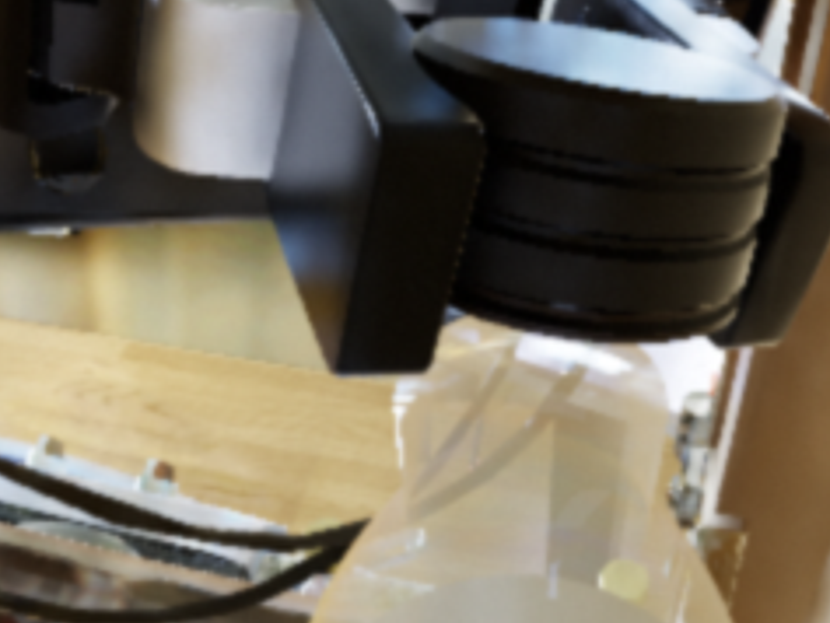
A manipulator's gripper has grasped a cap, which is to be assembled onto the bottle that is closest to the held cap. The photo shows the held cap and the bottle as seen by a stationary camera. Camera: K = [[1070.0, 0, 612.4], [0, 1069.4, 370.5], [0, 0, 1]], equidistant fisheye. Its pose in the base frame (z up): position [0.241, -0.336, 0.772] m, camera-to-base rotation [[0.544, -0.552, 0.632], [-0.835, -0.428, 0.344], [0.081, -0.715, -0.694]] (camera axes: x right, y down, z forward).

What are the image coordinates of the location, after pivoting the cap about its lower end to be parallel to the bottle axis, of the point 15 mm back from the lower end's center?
(573, 111)
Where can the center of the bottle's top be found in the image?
(532, 395)
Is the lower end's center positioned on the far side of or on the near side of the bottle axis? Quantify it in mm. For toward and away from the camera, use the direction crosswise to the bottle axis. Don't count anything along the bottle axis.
far side, 1.0 mm
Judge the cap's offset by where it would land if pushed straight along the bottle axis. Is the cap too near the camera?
No
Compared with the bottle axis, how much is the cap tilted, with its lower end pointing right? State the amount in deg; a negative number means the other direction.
-6
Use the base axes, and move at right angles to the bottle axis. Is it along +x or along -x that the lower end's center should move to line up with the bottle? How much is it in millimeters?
-x, 2.0 mm
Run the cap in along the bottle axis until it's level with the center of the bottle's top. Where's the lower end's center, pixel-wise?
(555, 389)
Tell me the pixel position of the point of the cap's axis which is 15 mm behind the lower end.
(595, 91)
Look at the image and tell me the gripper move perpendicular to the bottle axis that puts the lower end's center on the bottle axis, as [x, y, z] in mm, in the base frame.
[-2.0, 1.2, 0.0]
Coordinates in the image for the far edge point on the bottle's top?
(537, 305)
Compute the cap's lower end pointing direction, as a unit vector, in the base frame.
[-0.32, -0.08, -0.94]
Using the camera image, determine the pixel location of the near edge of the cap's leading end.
(568, 342)
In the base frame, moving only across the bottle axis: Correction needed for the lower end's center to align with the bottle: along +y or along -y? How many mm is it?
+y, 1.2 mm
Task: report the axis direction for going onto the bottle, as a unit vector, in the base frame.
[0.00, 0.00, -1.00]
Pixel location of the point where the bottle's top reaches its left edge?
(394, 388)
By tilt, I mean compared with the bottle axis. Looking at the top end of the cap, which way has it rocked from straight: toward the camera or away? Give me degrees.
Away from the camera, 18°
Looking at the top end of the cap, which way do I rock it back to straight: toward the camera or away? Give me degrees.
Toward the camera, 18°
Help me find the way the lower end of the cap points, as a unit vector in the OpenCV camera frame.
[-0.18, 0.89, 0.43]
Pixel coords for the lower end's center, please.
(563, 267)
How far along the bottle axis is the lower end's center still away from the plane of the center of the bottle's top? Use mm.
14.3 mm
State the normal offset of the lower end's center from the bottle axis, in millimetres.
2.3 mm
